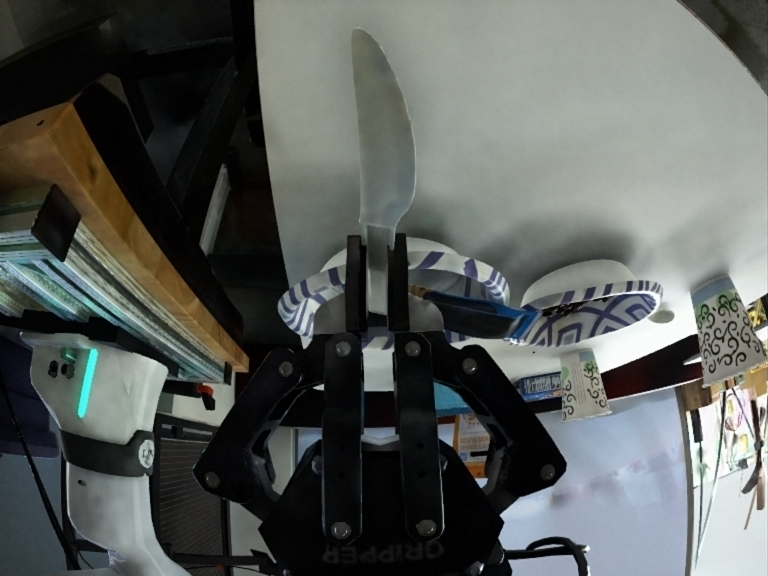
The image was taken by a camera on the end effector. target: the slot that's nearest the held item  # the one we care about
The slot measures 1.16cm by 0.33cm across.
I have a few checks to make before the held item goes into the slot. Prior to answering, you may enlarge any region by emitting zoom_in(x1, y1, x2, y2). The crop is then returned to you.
zoom_in(330, 250, 430, 350)
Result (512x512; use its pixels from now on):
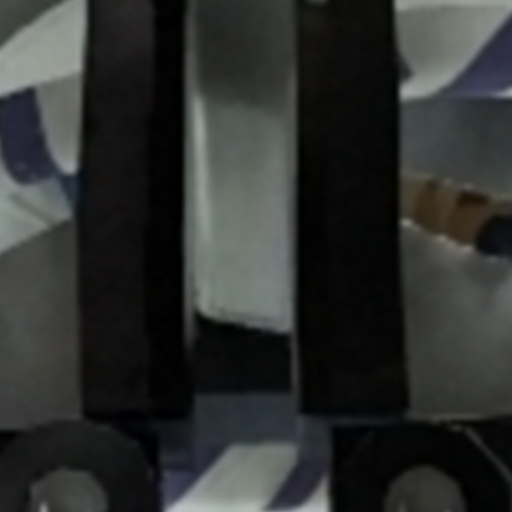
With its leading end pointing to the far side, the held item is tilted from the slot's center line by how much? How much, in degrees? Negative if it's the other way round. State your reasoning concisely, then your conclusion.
If it were straight, the held item would be seen about 22° from end-on
It's seen about 24° from end-on
Its rear end leans 24 - 22 = 2° to the far side, so its leading end points to the near side
So: -2
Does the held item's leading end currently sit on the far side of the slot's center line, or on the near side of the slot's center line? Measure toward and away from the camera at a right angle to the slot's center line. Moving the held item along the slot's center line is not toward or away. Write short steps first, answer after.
Leading end at [250, 316], slot at [248, 323]
Gap along the axis ≈ 5.9 mm
Pushed straight in, it lands at [250, 337]
Its miss has a component of 13.6 px to the near side
Scale that way ≈ 8.74 px/mm
Offset = 13.6 / 8.74 = 1.6 mm
So: Near side
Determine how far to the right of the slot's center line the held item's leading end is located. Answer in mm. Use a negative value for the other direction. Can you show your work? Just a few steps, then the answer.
Leading end at [250, 316], slot at [248, 323]
Gap along the axis ≈ 5.9 mm
Pushed straight in, it lands at [250, 337]
Its miss has a component of 1.5 px right
Scale that way ≈ 9.39 px/mm
Offset = 1.5 / 9.39 = 0.2 mm
So: +0.2
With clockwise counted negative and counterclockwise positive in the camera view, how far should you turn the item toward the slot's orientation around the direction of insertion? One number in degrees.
+12°
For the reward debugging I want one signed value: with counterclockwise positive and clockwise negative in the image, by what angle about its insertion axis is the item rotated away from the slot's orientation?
-12°
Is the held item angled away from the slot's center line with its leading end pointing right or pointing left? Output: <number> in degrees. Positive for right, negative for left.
-1
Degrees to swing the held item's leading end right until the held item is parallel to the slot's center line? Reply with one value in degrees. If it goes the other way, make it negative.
+1
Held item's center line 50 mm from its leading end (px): [249, 58]
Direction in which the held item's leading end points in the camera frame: [-0.01, 0.46, 0.89]
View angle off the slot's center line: 21 degrees
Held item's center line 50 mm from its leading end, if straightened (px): [244, 77]
